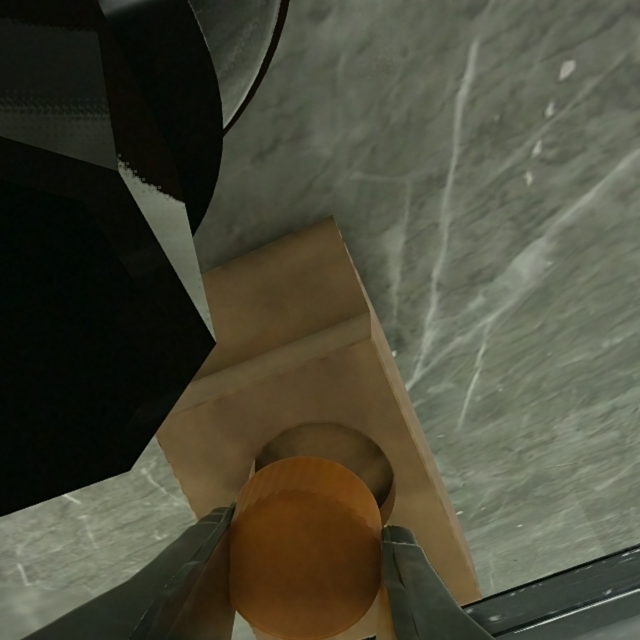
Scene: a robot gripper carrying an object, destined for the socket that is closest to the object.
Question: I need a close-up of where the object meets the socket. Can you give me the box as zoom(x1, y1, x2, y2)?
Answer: zoom(90, 290, 440, 640)
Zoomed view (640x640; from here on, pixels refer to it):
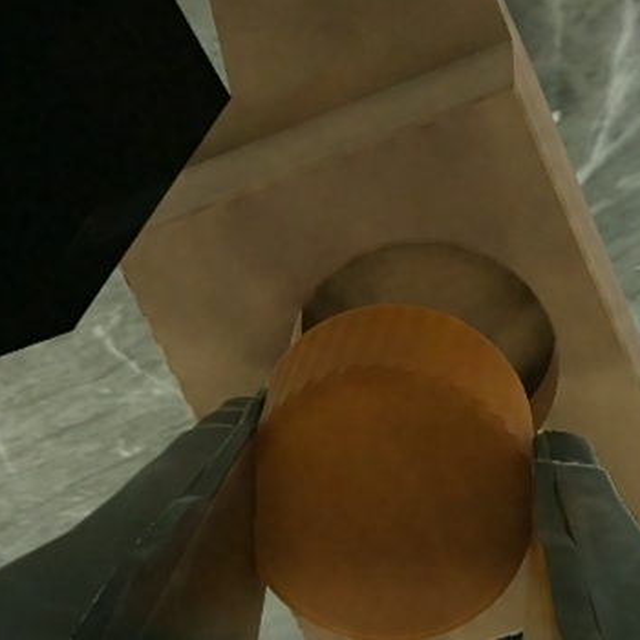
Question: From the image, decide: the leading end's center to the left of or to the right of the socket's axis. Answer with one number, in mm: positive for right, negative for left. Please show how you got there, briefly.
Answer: Leading end at [394, 435], socket at [423, 365]
Gap along the axis ≈ 10.4 mm
Pushed straight in, it lands at [401, 387]
Its miss has a component of 19.8 px left
Scale that way ≈ 9.2 px/mm
Offset = 19.8 / 9.2 = 2.2 mm
Final answer: -2.2
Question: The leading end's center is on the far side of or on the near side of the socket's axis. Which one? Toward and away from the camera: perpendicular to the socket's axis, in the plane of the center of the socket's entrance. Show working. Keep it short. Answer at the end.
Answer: Leading end at [394, 435], socket at [423, 365]
Gap along the axis ≈ 10.4 mm
Pushed straight in, it lands at [401, 387]
Its miss has a component of 24.8 px to the far side
Scale that way ≈ 8.41 px/mm
Offset = 24.8 / 8.41 = 2.9 mm
Final answer: far side
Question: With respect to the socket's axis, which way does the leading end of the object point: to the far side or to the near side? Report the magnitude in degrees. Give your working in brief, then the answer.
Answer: If it were straight, the object would be seen about 29° from end-on
It's seen about 26° from end-on
Its back end leans 29 - 26 = 3° to the near side, so its leading end points to the far side
Final answer: far side, 3 degrees
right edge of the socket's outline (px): [558, 382]
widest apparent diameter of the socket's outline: 270 px
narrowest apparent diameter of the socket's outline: 246 px
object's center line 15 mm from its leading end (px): [385, 508]
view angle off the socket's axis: 26 degrees
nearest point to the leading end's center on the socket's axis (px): [418, 412]
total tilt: 3 degrees
